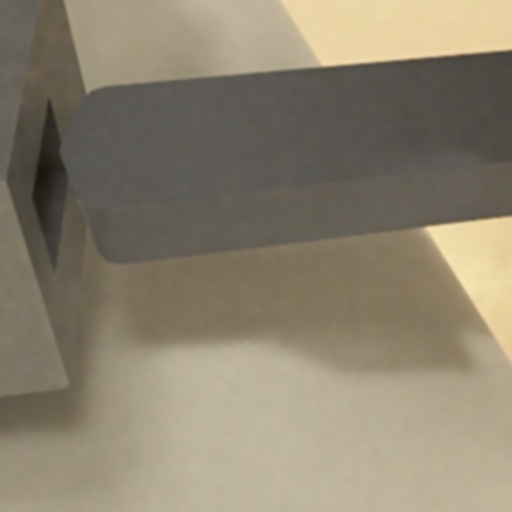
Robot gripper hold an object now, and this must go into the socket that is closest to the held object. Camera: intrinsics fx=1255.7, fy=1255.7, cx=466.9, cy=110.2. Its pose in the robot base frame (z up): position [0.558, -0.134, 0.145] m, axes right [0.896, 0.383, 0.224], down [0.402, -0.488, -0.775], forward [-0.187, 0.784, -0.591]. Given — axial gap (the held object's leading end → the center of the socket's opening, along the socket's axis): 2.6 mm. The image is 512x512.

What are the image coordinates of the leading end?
(71,179)
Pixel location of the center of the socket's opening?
(51,183)
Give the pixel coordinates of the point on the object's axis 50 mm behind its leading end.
(482,135)
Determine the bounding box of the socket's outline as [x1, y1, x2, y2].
[31, 95, 69, 275]
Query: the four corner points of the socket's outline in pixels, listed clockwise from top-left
(48,95), (69,171), (55,275), (31,197)
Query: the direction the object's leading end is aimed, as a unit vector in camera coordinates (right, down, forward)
[-0.99, 0.10, -0.12]
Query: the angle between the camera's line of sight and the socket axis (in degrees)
78°
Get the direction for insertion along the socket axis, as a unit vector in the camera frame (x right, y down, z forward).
[-0.99, 0.09, -0.12]
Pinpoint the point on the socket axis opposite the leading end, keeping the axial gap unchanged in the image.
(74,181)
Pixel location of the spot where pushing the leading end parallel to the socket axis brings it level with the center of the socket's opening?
(48,181)
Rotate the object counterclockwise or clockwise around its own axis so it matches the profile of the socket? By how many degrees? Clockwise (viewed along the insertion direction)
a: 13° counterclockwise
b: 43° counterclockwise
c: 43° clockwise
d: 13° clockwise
d
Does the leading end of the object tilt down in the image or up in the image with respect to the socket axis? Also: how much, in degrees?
0°
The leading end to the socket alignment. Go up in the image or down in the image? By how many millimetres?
0 mm
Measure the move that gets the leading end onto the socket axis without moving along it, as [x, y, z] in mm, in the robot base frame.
[-0.4, 1.2, -1.4]
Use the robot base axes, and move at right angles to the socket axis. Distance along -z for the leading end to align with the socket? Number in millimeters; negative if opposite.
1
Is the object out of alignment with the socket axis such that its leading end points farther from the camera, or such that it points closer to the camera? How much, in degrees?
0°
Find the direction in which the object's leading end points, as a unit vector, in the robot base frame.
[-0.82, -0.52, -0.23]
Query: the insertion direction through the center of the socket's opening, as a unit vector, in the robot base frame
[-0.83, -0.52, -0.22]
